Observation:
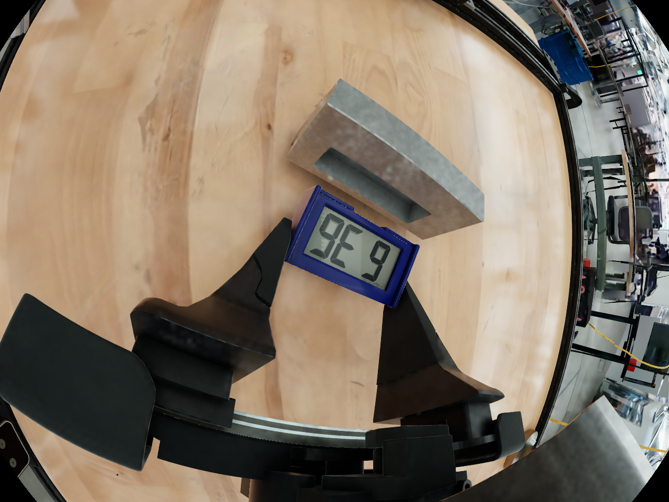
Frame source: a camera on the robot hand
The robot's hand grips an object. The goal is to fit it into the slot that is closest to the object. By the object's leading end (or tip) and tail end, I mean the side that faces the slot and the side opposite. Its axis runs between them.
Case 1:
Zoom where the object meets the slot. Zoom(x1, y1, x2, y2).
zoom(250, 100, 490, 340)
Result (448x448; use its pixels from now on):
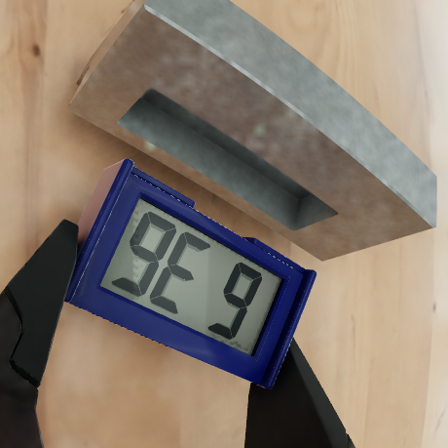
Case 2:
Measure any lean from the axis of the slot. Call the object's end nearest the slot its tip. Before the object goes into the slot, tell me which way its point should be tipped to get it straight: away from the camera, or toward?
Away
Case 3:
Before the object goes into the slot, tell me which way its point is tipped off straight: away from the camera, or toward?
Toward
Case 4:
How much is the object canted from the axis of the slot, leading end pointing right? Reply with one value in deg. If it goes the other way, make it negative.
7
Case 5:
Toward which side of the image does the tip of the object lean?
Right
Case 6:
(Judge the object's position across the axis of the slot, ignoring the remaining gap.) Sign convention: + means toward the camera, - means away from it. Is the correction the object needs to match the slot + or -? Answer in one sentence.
The correction is +.
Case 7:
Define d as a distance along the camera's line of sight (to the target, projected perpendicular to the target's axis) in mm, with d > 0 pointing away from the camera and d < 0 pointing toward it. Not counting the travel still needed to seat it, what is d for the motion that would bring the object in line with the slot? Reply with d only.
-1.8
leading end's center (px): (217, 220)
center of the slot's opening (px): (233, 167)
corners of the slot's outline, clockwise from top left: (150, 86), (339, 213), (293, 231), (116, 123)
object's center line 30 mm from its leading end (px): (170, 329)
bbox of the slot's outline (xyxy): [116, 86, 339, 231]
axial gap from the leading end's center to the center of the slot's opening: 16.0 mm
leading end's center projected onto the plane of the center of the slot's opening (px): (230, 171)
